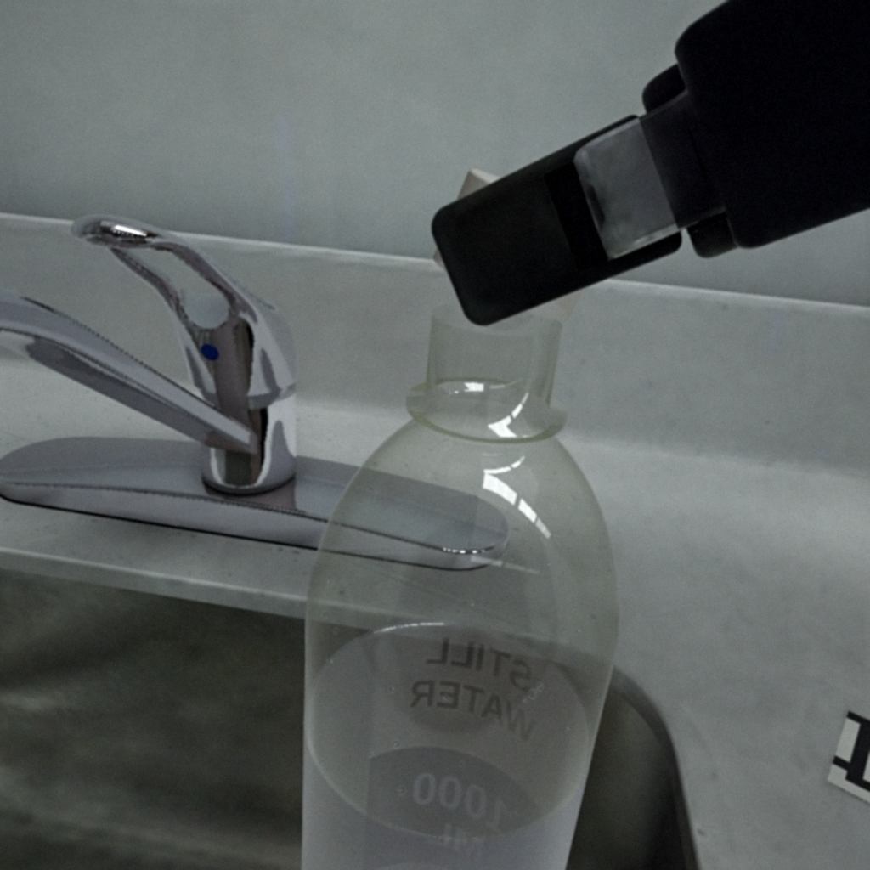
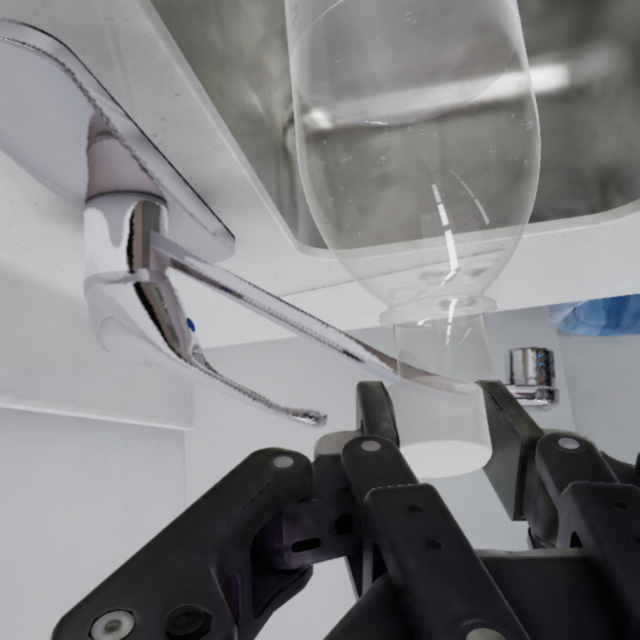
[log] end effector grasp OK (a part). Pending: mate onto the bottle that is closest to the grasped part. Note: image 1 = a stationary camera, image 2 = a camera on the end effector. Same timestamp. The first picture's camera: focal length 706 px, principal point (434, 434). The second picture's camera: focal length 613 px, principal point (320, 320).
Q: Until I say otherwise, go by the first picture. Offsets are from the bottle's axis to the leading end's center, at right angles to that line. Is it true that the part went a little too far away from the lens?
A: Yes
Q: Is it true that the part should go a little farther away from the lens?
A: No
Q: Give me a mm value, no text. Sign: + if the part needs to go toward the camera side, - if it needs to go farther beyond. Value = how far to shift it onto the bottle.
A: 5.3
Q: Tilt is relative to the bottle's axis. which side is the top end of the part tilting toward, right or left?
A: right
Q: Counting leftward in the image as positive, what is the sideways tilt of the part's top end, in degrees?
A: -18°
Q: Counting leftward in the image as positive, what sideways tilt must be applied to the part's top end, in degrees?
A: 18°
